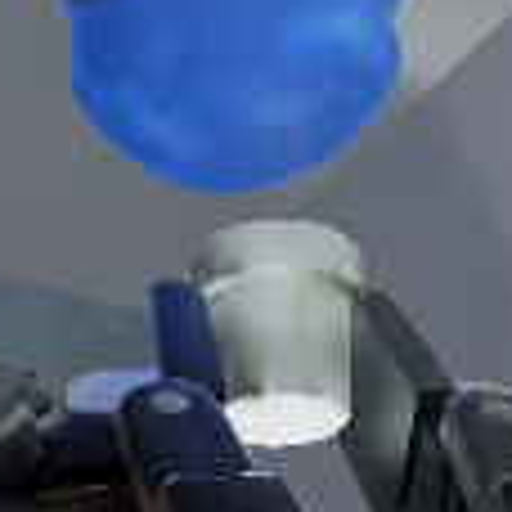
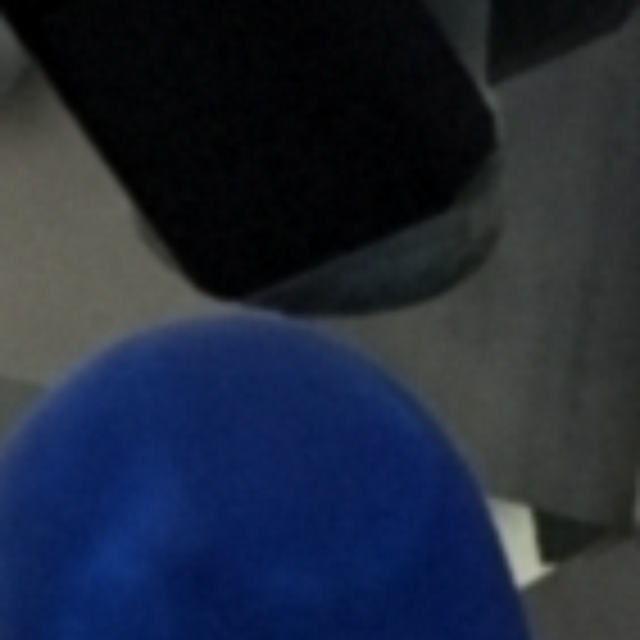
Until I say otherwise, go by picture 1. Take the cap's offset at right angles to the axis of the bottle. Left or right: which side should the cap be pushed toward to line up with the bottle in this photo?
left

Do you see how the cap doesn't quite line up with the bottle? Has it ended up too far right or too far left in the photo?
It's ended up too far right.

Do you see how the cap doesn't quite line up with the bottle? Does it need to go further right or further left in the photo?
It needs to go further left.

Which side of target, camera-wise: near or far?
Far.
